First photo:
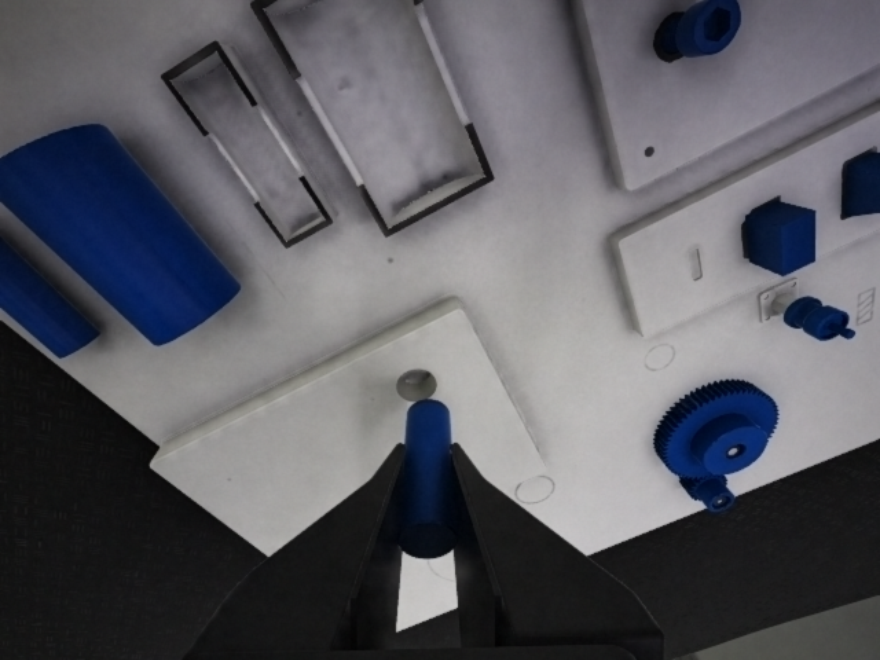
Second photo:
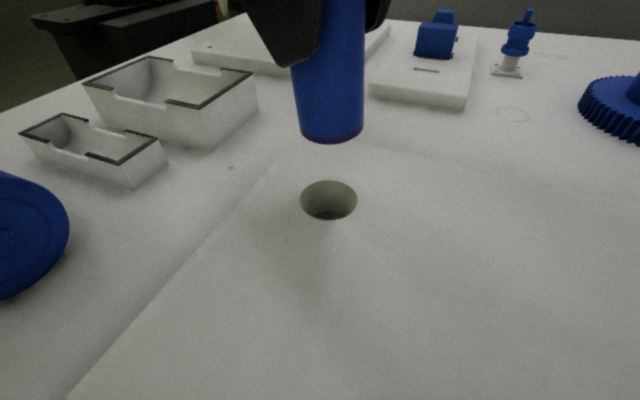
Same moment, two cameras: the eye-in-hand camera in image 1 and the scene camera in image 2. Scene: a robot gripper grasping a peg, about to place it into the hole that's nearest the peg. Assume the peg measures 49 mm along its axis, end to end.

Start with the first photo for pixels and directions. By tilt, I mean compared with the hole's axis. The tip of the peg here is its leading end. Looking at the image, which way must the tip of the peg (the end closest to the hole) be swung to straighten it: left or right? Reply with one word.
left
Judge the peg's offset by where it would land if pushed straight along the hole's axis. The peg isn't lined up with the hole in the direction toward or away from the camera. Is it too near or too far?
Too near
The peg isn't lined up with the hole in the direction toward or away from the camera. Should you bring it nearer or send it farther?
Farther
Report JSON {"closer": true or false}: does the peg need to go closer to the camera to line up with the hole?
{"closer": false}
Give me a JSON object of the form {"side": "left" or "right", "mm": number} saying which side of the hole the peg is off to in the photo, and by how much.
{"side": "right", "mm": 3.1}
